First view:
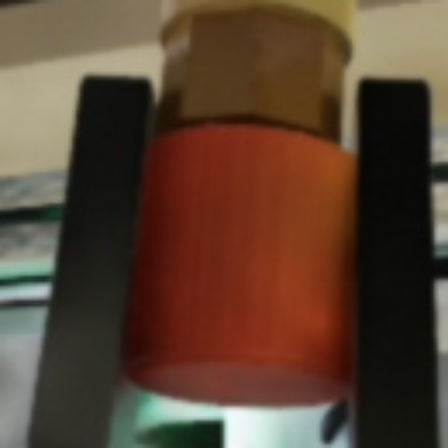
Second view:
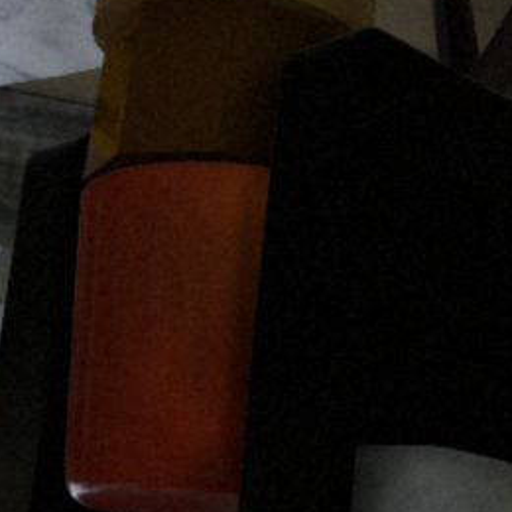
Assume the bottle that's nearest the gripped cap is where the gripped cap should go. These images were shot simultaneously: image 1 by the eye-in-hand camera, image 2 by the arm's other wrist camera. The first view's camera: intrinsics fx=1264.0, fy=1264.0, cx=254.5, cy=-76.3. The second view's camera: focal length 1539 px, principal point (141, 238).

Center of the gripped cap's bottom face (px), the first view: (255, 167)
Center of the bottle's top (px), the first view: (248, 152)
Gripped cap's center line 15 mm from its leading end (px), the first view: (244, 316)
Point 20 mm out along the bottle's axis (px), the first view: (231, 354)
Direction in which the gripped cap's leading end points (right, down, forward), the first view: [0.07, -0.85, 0.53]
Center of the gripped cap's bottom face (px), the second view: (242, 216)
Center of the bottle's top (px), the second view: (215, 198)
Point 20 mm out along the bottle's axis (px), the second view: (175, 475)
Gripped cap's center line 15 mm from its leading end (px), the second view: (218, 421)
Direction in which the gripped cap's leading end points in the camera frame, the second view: [0.13, -0.95, 0.29]
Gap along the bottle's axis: 0.7 mm
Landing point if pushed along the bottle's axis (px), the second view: (244, 207)
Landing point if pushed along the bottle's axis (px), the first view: (255, 161)

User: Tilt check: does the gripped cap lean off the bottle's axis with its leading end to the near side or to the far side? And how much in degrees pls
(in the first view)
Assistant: 1 degree to the near side

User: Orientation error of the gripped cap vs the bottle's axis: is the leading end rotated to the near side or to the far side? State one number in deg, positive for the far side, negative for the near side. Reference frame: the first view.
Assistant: -1

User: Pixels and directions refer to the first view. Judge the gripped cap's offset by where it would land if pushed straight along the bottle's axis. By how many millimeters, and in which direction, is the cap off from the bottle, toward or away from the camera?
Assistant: 2.1 mm away from the camera

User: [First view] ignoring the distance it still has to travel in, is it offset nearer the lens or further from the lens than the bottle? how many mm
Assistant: further from the lens, 2.1 mm

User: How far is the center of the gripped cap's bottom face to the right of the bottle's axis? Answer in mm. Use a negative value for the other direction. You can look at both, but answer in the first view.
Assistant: 0.8

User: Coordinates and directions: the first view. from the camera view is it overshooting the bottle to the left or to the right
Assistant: to the right
